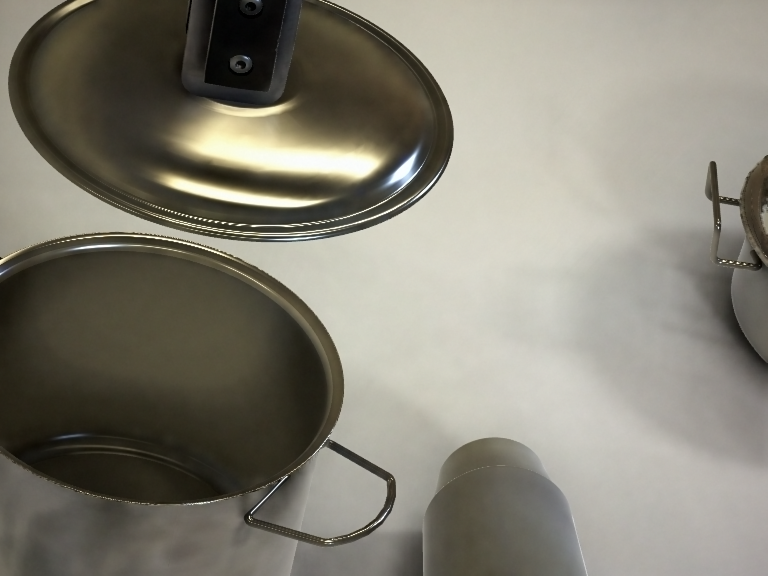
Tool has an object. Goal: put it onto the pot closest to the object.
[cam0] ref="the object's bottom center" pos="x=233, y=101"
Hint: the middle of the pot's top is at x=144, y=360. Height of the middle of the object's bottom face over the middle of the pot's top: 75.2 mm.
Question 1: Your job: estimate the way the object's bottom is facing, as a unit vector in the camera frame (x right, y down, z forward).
[-0.18, 0.76, 0.62]
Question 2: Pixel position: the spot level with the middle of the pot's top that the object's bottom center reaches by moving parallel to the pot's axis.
x=187, y=358
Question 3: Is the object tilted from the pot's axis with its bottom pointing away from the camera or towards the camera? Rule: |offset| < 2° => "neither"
neither
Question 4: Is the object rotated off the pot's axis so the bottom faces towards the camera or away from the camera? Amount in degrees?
0°
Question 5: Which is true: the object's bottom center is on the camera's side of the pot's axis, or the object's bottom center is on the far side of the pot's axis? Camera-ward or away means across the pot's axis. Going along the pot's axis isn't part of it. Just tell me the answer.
far side
